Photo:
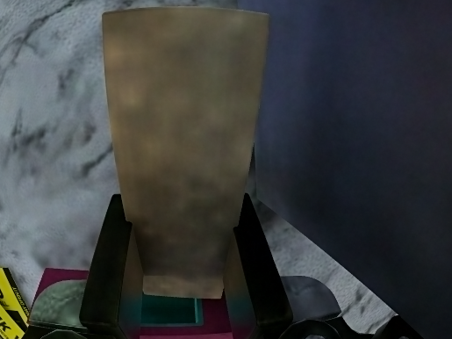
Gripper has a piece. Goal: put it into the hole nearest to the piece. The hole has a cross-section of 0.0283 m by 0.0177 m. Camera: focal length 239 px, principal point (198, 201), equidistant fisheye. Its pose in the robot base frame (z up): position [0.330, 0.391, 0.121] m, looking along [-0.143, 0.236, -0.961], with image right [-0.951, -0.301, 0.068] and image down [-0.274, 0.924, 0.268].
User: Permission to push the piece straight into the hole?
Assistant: Not yet. Roll the piece 5 degrees counterclockwise, as seen from its back end. Move the piece 10 mm left and 2 mm towards the camera. Then slide it straight in.

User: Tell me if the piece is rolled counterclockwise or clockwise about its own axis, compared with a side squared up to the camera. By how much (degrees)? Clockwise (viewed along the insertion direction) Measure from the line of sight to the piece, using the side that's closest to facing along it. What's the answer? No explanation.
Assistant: clockwise, 4 degrees

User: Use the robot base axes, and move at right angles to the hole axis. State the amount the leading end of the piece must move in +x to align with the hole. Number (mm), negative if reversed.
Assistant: 9

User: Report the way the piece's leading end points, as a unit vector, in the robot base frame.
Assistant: [-0.26, 0.88, -0.40]

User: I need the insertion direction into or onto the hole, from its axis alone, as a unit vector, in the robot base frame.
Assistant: [-0.28, 0.88, -0.39]

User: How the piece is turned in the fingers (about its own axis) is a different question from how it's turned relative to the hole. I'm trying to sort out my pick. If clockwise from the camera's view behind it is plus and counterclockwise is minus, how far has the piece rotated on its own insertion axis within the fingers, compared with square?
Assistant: 6°

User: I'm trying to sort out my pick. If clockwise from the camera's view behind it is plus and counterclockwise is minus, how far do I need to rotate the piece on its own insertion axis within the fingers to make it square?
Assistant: -6°

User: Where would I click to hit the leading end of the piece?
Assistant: (183, 279)

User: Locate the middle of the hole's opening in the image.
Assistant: (157, 301)

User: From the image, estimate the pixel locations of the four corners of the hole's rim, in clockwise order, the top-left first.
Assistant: (123, 281), (195, 280), (198, 322), (117, 322)

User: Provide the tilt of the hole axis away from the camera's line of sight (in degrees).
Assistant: 29 degrees

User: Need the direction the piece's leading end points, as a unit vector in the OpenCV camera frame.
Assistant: [-0.04, 0.78, 0.63]

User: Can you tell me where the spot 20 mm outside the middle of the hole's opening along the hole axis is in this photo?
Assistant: (150, 270)

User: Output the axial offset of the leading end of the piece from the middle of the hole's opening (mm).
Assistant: 9 mm

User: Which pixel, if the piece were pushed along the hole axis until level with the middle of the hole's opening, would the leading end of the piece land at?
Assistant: (184, 292)
